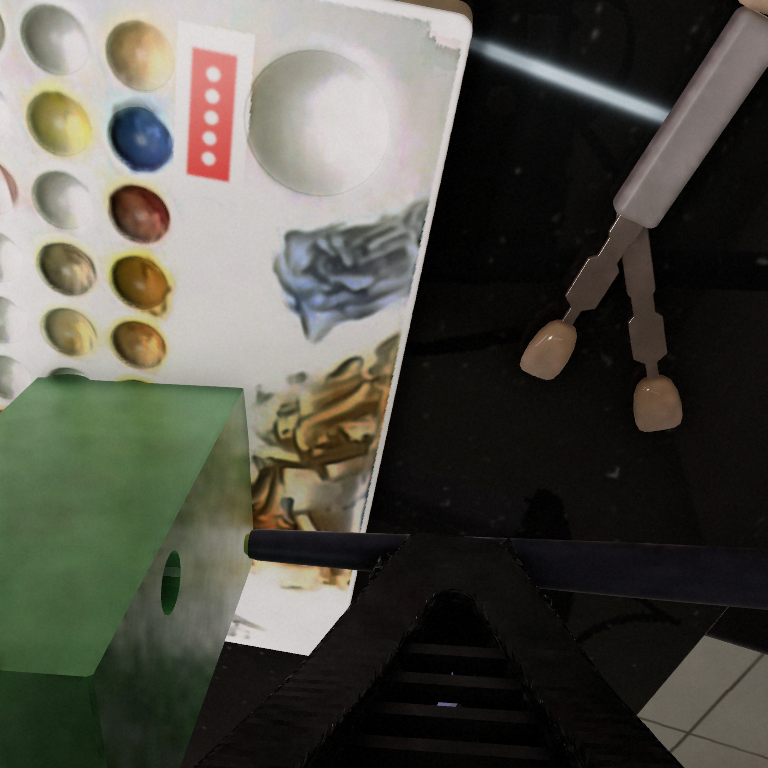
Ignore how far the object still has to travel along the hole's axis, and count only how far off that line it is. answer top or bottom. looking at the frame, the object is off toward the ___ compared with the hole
top
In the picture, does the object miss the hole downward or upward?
It misses upward in the picture.
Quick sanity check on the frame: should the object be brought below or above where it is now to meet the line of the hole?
Below
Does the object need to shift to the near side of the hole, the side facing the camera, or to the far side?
near
